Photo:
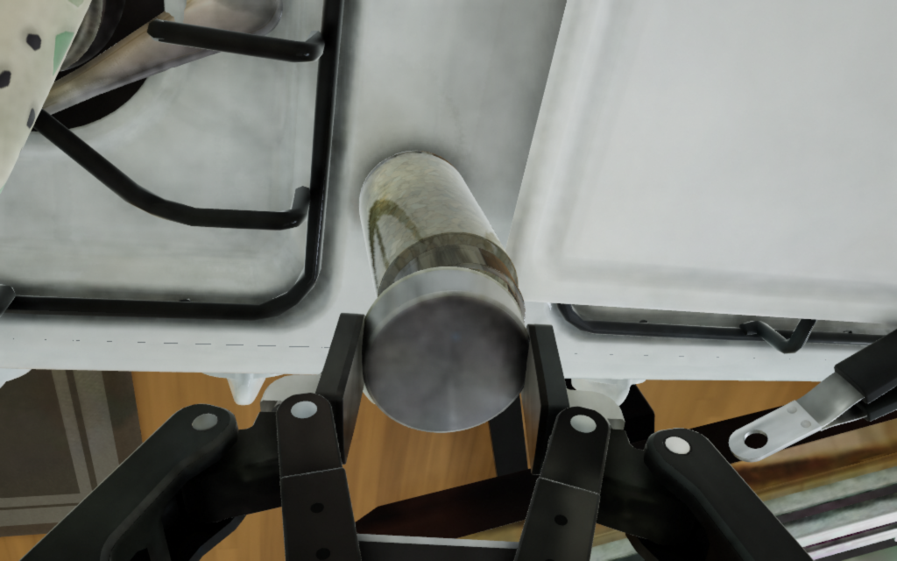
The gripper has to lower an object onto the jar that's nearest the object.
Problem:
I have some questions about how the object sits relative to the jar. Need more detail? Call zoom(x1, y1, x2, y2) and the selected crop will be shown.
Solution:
zoom(270, 170, 620, 520)
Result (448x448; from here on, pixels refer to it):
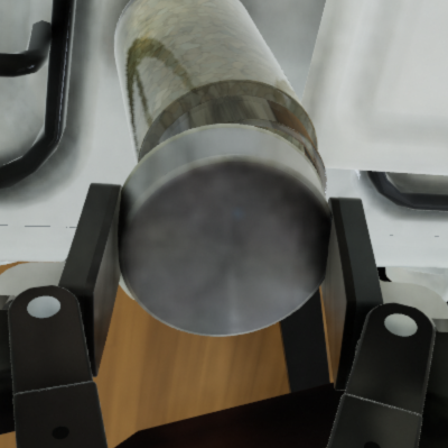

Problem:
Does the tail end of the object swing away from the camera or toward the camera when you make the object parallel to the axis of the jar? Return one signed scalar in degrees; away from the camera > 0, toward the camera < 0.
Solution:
3

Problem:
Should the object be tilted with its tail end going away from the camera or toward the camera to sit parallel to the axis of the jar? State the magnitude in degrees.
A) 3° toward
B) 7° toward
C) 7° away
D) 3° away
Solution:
D

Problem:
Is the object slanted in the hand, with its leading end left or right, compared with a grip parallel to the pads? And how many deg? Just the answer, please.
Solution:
left, 8°

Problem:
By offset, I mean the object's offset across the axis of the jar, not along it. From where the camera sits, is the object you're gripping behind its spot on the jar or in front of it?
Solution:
Behind

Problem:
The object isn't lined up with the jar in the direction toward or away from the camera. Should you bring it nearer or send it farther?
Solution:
Nearer

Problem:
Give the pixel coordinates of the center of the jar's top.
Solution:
[242, 197]

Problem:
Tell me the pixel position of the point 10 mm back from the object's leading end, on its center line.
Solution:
[226, 242]

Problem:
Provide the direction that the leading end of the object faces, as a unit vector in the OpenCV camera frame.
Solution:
[-0.12, -0.47, 0.88]

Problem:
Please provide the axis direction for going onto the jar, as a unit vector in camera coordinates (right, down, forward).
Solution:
[-0.19, -0.49, 0.85]

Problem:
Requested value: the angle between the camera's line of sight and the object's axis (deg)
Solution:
34°

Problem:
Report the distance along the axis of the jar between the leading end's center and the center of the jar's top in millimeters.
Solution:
2.9 mm

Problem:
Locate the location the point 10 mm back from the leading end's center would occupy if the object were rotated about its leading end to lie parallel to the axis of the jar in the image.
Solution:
[230, 243]

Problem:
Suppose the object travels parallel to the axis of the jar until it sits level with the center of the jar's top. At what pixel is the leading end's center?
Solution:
[218, 208]
